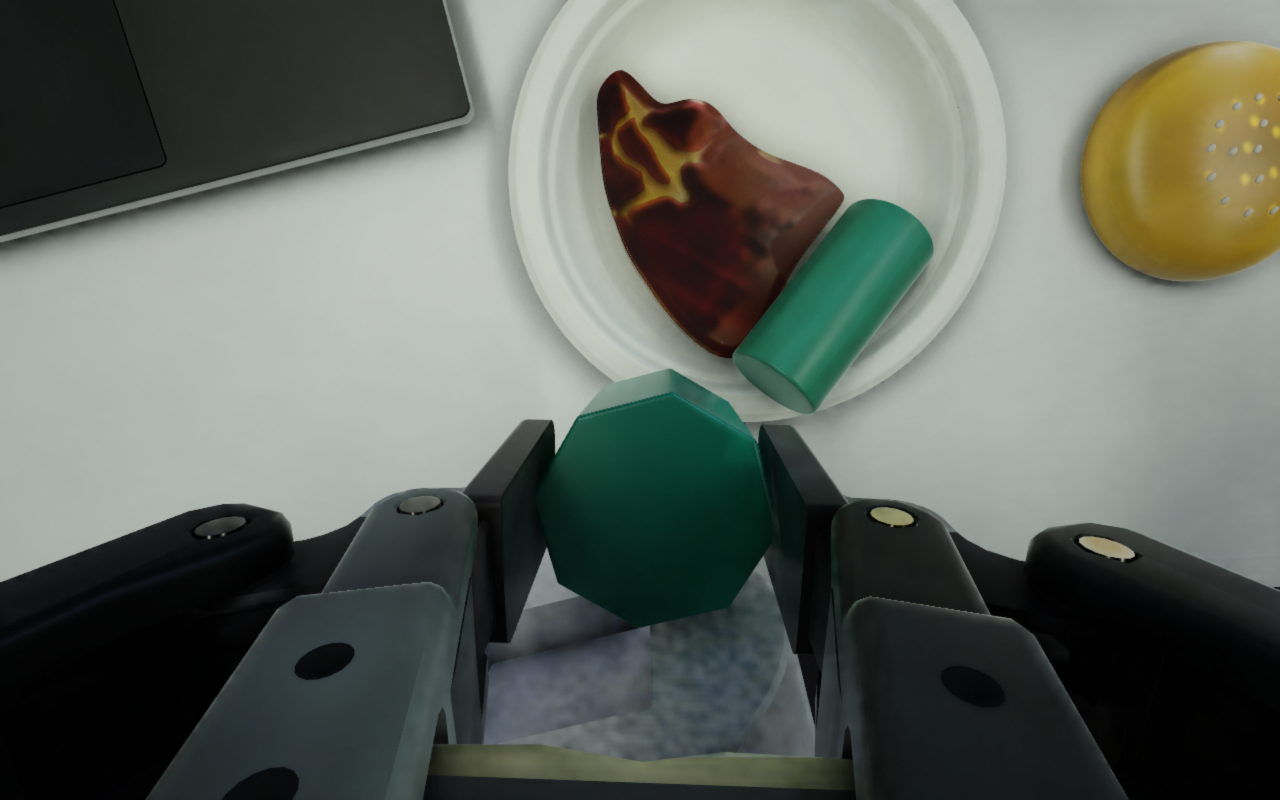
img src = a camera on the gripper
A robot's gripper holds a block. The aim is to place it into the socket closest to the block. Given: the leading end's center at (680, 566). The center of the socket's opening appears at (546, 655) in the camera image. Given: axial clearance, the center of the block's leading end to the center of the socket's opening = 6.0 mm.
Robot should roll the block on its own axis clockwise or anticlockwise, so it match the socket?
anticlockwise

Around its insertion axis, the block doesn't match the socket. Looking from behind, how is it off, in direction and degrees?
Clockwise by 2°

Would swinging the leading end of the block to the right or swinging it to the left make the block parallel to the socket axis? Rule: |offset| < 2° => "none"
none

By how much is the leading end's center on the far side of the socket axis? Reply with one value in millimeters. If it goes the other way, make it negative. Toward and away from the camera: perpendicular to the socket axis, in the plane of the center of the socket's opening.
5.2

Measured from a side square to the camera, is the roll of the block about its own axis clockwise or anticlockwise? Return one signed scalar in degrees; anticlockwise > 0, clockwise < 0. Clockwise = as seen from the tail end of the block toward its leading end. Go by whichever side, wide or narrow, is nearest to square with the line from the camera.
-5

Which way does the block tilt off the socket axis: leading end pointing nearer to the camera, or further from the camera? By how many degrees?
Further, 1°
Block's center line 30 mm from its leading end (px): (642, 425)
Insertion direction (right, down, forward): [0.25, 0.96, 0.12]
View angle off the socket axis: 62°
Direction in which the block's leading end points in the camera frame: [0.26, 0.96, 0.14]
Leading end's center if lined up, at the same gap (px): (537, 625)
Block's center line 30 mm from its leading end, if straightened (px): (642, 425)
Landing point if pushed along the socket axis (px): (687, 593)
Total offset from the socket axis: 29.9 mm
